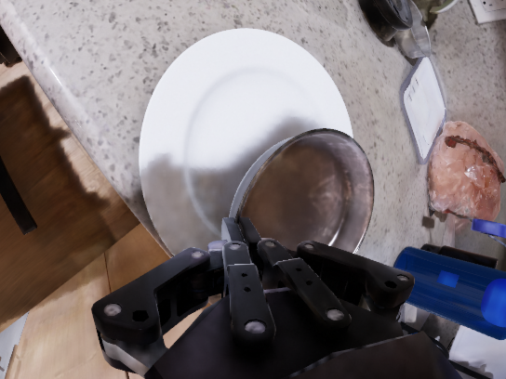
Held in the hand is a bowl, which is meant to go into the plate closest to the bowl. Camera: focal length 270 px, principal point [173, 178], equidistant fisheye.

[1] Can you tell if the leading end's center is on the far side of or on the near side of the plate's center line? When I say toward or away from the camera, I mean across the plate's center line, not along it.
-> far side

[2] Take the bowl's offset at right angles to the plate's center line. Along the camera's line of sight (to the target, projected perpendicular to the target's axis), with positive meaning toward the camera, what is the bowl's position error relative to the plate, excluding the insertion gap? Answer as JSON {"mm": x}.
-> {"mm": -11.0}

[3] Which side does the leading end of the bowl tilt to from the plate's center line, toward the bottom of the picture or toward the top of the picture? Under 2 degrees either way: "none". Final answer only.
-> up

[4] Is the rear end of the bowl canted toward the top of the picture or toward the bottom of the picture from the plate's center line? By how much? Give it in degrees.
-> down, 9 degrees

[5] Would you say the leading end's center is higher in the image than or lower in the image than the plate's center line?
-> lower

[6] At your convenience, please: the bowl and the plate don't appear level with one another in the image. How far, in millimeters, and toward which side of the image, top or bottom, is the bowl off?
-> Toward the bottom, 39.2 mm

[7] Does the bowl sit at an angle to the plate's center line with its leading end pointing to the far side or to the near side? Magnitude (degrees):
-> far side, 3 degrees

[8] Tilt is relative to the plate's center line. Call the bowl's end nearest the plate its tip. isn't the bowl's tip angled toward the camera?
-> no
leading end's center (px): [295, 212]
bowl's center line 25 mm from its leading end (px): [315, 224]
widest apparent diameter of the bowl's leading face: 145 px
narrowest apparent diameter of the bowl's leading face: 105 px
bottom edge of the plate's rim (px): [253, 283]
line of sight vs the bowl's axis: 43 degrees
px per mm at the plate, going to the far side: 1.0
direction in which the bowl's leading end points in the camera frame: [-0.21, -0.23, 0.95]
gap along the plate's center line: 20.2 mm
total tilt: 10 degrees
